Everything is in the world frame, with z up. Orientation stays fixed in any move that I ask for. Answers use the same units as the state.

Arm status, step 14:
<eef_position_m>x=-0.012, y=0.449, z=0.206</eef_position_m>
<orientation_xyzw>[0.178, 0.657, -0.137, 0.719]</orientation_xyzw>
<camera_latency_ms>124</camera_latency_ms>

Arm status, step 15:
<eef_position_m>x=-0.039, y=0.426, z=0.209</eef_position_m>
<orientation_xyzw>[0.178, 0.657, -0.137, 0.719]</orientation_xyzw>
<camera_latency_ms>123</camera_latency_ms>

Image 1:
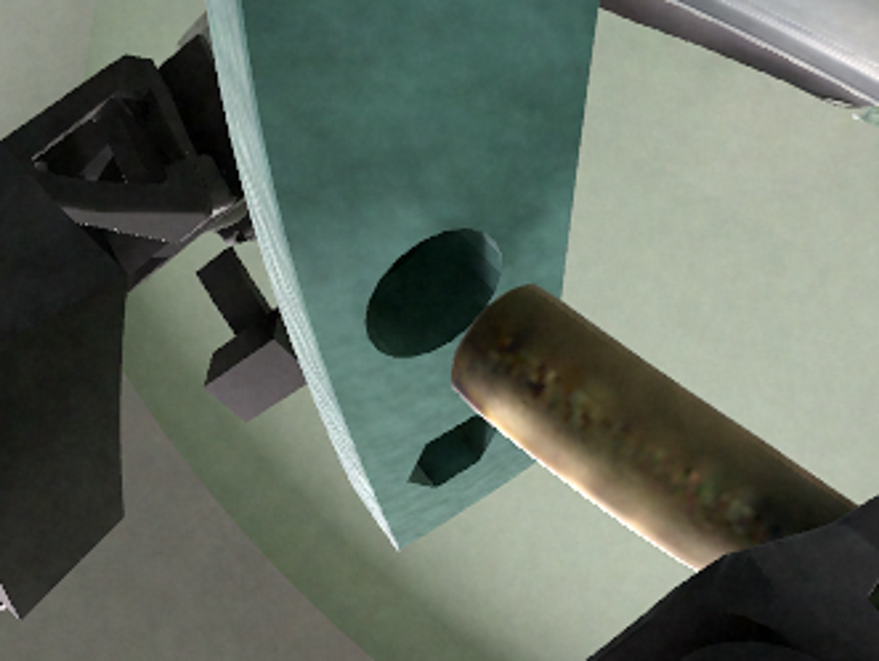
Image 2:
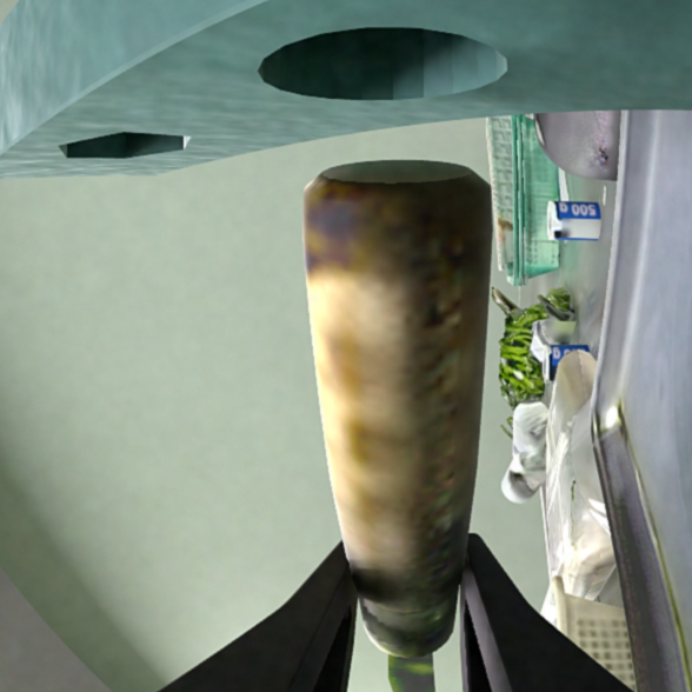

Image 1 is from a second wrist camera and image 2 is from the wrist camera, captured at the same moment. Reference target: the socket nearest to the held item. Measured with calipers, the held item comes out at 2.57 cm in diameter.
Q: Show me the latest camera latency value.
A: 123 ms
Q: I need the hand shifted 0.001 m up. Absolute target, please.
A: x=-0.039, y=0.426, z=0.210
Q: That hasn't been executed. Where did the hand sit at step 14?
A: x=-0.012, y=0.449, z=0.206
